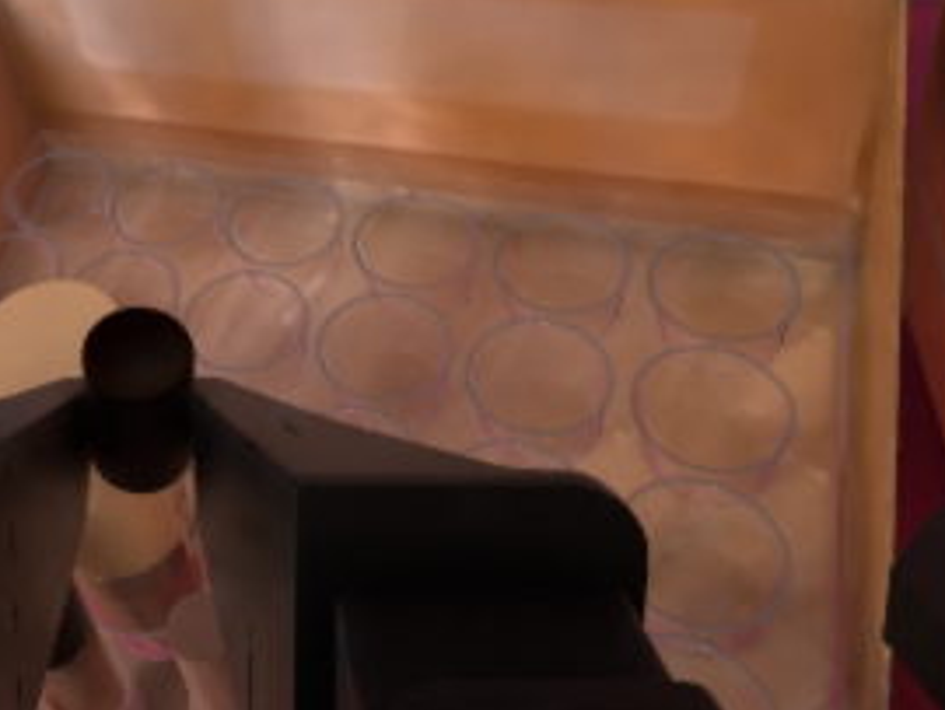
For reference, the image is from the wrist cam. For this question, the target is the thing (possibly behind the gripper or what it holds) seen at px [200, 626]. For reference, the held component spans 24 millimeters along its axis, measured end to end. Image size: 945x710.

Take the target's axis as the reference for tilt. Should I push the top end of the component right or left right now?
Left

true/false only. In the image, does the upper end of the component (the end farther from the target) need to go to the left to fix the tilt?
true

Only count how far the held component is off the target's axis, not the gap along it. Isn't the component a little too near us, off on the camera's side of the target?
No

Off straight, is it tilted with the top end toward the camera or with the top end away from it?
Top toward
